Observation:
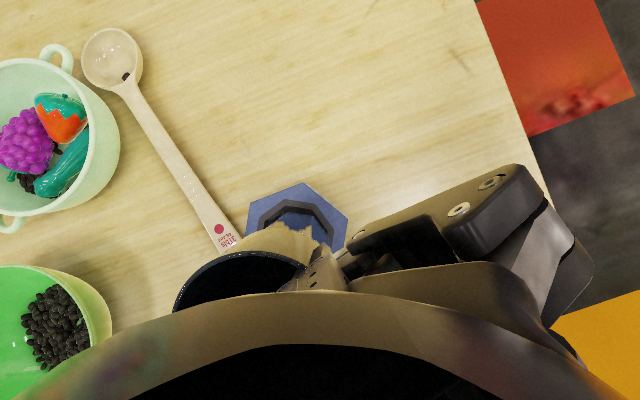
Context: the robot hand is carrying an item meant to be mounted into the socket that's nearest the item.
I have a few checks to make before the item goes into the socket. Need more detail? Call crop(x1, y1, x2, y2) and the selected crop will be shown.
crop(230, 160, 390, 320)
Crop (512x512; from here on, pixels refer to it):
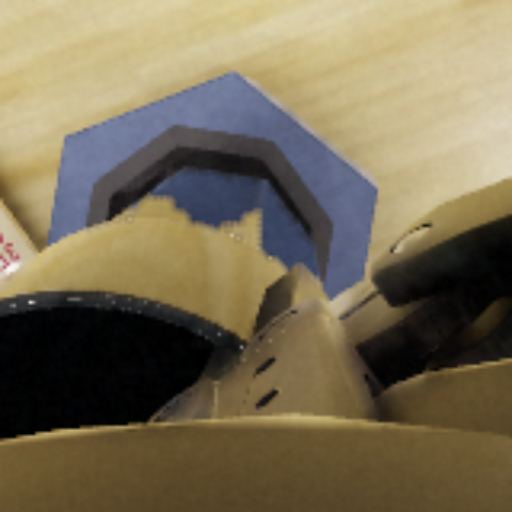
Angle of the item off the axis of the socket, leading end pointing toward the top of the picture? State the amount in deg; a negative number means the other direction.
10
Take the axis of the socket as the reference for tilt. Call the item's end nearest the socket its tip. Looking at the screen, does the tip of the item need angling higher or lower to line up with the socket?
Lower
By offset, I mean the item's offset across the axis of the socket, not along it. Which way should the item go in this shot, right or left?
It should go left.
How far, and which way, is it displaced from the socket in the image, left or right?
6 mm right
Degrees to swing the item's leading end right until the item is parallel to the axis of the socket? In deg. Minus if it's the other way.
2
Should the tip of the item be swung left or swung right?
It should be swung right.
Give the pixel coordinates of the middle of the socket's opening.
(204,253)
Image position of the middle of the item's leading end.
(212,265)
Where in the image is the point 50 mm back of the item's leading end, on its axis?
(182,338)
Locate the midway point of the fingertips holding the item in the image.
(302,348)
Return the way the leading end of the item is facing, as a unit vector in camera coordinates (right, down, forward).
[0.05, -0.17, 0.98]
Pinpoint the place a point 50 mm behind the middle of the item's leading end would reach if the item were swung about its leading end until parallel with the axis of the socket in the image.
(175,296)
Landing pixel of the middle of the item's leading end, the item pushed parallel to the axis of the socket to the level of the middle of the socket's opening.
(225,254)
